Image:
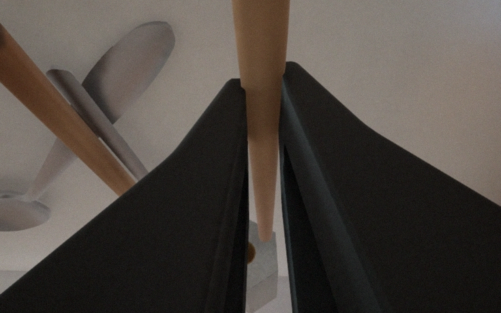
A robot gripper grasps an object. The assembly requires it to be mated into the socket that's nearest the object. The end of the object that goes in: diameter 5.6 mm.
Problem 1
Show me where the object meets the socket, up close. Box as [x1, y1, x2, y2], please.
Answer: [230, 200, 330, 300]
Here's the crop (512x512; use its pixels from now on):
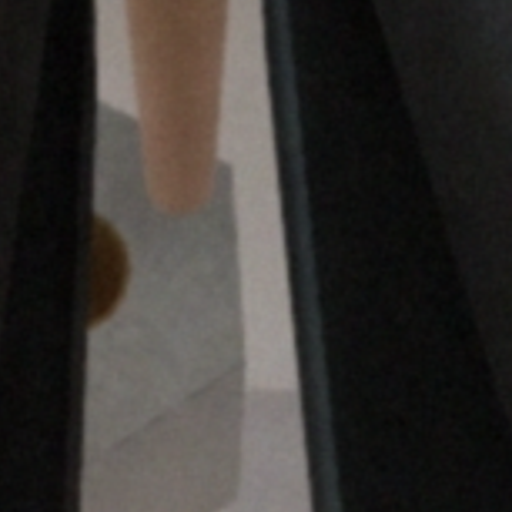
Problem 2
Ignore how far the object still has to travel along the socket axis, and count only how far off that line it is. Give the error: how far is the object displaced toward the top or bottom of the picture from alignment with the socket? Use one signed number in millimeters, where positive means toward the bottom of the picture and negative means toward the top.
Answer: -3 mm
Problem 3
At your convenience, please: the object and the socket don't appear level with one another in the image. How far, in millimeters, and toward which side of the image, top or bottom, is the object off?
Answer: Toward the top, 3 mm
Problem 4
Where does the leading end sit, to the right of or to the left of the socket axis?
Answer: right
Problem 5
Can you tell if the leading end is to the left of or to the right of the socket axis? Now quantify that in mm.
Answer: right, 8 mm
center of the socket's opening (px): (65, 270)
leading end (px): (179, 185)
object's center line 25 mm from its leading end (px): (177, 68)
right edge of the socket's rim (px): (124, 269)
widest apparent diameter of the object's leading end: 69 px
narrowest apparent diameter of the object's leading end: 66 px
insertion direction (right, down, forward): [0.04, 0.41, 0.91]
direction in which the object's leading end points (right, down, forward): [0.03, 0.42, 0.91]
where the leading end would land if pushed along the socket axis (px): (181, 226)
